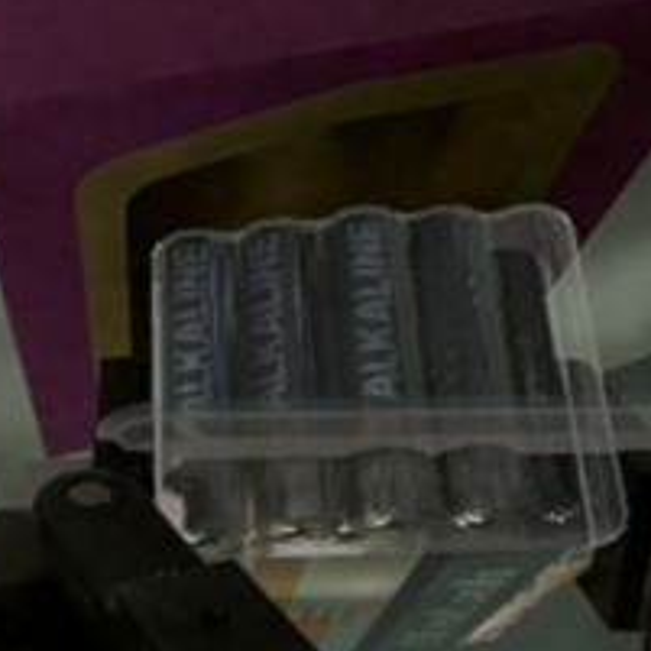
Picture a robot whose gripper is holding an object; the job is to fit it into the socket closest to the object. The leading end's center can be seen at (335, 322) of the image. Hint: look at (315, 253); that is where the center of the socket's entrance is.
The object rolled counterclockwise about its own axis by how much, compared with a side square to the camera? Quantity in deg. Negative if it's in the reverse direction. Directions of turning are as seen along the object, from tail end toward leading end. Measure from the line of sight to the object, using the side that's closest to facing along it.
-9
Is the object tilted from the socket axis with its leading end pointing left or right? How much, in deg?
11° right
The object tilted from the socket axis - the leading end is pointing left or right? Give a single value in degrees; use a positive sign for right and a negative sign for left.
11
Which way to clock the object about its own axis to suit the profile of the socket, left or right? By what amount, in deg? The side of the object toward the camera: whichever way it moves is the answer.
1° right
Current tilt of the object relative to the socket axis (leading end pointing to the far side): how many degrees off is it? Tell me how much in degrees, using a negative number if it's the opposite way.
6
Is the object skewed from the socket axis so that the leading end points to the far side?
yes
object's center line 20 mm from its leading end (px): (345, 444)
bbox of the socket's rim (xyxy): [126, 93, 554, 371]
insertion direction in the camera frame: [-0.24, -0.91, 0.34]
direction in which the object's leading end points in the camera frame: [-0.03, -0.91, 0.41]
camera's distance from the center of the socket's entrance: 17.7 cm
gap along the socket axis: 1.2 cm
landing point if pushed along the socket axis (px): (313, 251)
